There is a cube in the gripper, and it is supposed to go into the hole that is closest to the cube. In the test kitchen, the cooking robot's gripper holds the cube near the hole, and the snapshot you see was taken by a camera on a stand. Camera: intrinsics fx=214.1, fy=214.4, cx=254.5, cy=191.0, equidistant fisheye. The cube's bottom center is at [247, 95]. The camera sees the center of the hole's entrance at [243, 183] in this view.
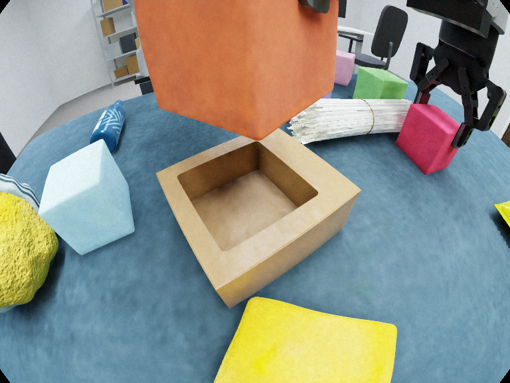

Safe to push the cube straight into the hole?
Not yet. Tilt the cube's top 3° towards the camera, pivoting on its bottom. Twist it 17° clockwise, as seen from its top. Move the cube 6.0 mm left and 7.4 mm towards the camera. Then guide it straight in.
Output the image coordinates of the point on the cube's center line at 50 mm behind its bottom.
[239, 2]
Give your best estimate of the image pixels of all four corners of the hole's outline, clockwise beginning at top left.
[176, 175], [257, 140], [320, 193], [222, 253]
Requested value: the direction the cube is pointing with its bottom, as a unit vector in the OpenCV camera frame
[0.06, 0.70, 0.72]
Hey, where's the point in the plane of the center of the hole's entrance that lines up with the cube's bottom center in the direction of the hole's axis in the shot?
[251, 175]
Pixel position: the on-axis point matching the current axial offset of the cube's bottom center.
[236, 102]
